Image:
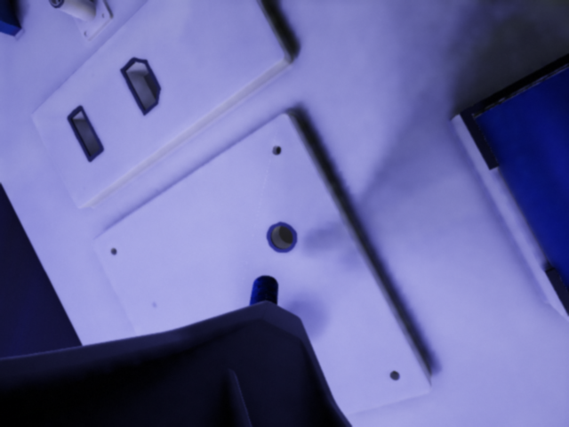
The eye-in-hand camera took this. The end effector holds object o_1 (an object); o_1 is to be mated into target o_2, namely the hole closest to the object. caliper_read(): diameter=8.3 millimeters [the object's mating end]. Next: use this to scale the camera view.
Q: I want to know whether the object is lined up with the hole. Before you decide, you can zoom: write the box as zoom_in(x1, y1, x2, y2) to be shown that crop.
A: zoom_in(210, 200, 360, 350)
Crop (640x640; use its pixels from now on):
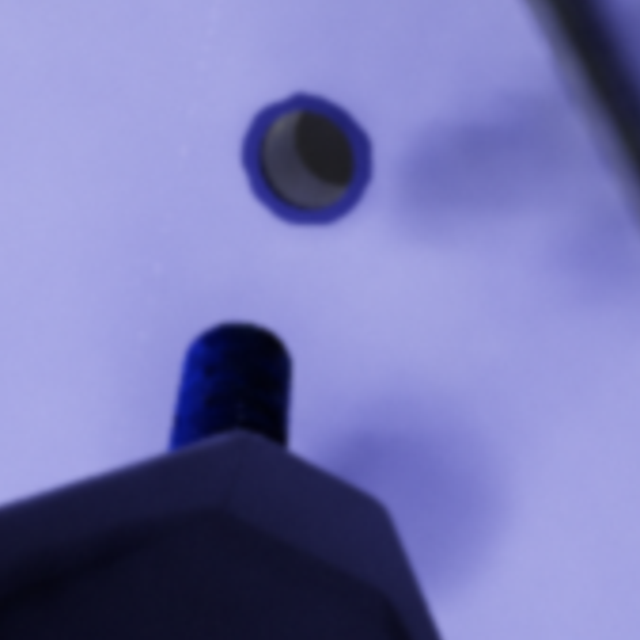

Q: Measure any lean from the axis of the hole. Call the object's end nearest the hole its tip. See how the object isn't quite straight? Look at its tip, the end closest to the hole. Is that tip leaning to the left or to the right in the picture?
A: Left

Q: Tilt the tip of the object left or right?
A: Right

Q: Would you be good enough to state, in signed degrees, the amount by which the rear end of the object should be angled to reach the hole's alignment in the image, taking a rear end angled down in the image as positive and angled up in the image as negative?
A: -14°

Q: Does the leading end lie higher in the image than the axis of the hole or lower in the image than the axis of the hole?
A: lower

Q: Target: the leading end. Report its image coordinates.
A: (238, 364)

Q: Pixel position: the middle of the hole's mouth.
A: (306, 160)

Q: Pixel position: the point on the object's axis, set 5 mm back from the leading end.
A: (232, 404)

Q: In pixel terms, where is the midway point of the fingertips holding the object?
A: (226, 551)

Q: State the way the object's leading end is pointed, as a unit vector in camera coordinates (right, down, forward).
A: [0.03, -0.38, 0.92]

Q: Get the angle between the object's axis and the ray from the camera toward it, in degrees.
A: 35

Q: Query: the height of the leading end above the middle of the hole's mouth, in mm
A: 18.9

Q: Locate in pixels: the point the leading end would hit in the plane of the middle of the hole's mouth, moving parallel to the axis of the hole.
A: (318, 290)

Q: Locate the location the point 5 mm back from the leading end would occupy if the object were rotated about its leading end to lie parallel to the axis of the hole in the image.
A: (212, 388)
